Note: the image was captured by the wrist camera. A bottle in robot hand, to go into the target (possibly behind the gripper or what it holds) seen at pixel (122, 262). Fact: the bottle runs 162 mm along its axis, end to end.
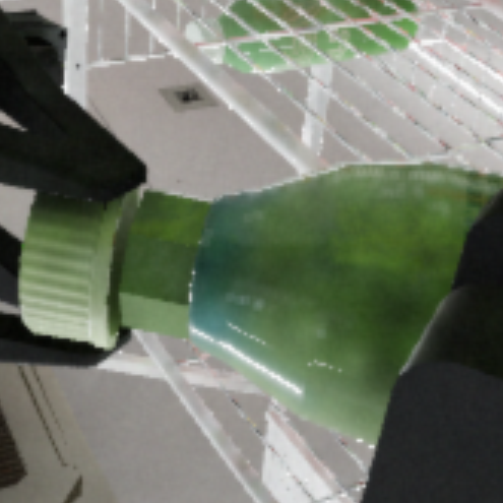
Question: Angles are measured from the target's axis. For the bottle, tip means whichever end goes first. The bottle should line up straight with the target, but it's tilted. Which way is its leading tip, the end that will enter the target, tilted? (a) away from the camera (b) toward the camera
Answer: a
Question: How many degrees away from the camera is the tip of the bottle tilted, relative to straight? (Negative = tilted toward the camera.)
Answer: 4°
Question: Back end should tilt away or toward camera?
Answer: away
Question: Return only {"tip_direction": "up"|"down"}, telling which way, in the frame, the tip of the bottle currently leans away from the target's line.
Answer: {"tip_direction": "up"}
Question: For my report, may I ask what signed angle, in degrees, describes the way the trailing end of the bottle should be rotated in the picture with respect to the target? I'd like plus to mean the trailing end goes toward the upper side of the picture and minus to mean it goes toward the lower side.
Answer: +3°
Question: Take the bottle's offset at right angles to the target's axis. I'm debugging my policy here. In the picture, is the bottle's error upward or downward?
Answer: Upward
